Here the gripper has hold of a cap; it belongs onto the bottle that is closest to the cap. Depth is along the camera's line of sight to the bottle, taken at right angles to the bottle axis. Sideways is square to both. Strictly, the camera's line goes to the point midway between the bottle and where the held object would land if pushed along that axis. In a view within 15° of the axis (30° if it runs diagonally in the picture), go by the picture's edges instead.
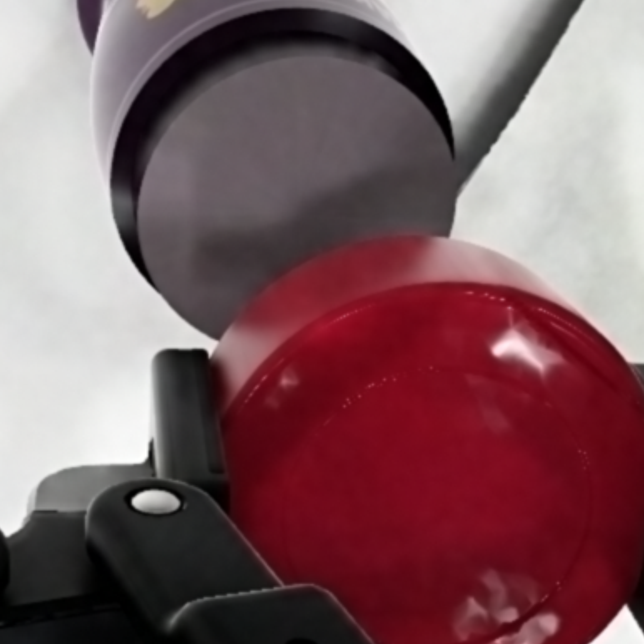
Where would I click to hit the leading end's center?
(397,439)
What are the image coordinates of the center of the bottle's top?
(297,214)
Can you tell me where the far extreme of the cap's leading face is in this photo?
(471,606)
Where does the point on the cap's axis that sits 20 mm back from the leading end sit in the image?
(434,510)
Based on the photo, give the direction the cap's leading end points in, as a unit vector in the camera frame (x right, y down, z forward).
[-0.03, -0.35, 0.94]
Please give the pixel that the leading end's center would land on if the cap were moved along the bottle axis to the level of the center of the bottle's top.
(345,317)
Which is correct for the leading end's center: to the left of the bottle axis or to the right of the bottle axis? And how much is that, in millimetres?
0 mm
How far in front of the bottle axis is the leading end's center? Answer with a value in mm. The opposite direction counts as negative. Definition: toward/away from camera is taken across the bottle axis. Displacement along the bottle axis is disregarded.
-17
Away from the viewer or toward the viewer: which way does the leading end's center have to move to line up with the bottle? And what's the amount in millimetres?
toward, 17 mm
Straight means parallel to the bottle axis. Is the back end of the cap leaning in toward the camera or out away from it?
toward
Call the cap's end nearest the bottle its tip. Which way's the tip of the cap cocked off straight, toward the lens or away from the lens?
Away
